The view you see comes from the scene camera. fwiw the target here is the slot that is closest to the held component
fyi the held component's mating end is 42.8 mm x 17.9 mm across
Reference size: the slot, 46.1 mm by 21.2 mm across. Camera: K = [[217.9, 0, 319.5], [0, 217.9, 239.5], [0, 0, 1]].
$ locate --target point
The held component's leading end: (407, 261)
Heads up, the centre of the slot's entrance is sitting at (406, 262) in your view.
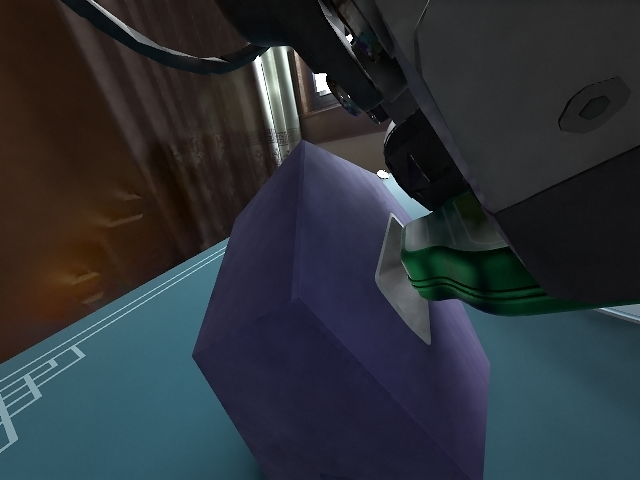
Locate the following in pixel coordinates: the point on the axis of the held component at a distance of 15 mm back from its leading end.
(457, 248)
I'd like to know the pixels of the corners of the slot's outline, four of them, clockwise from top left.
(392, 214), (422, 251), (428, 341), (377, 282)
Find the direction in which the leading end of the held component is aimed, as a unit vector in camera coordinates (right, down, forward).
[-0.79, 0.32, 0.52]
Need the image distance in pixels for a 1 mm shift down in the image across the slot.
3.1
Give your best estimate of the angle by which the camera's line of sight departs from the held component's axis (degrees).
77
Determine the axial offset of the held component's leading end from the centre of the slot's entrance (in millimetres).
0.7
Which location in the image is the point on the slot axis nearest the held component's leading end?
(408, 261)
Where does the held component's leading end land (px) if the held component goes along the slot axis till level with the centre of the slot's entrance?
(405, 262)
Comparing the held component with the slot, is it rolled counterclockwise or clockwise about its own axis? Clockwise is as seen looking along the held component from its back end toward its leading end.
Counterclockwise
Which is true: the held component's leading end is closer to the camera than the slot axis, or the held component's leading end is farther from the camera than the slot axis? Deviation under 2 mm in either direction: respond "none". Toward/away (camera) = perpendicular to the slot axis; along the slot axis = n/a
none
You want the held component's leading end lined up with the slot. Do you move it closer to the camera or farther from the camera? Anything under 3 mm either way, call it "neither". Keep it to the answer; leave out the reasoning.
neither
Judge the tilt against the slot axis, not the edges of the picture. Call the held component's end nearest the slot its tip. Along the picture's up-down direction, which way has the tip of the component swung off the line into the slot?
Upward
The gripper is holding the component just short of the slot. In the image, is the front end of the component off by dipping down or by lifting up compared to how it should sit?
up
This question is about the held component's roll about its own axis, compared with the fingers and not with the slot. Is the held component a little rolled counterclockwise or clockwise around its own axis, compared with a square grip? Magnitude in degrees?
1° counterclockwise
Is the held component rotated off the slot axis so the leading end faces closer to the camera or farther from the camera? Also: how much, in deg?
6° closer
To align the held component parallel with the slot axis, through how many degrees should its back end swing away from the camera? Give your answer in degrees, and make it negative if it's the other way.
-6
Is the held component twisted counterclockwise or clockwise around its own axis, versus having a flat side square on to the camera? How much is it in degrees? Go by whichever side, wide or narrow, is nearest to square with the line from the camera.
32° counterclockwise
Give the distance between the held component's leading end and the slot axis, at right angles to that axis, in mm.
0.9
